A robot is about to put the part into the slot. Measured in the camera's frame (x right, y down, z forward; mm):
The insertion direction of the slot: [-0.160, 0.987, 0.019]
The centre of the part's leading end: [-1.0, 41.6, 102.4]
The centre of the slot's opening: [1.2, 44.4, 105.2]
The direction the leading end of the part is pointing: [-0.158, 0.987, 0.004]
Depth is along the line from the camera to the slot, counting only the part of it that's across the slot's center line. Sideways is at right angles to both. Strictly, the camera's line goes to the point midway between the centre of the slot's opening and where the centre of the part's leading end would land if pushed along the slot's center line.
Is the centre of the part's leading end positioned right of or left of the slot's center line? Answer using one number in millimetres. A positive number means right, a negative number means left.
-2
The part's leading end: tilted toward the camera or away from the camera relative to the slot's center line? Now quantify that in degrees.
Toward, 1°
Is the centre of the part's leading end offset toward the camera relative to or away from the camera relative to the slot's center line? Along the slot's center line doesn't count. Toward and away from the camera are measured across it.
Toward
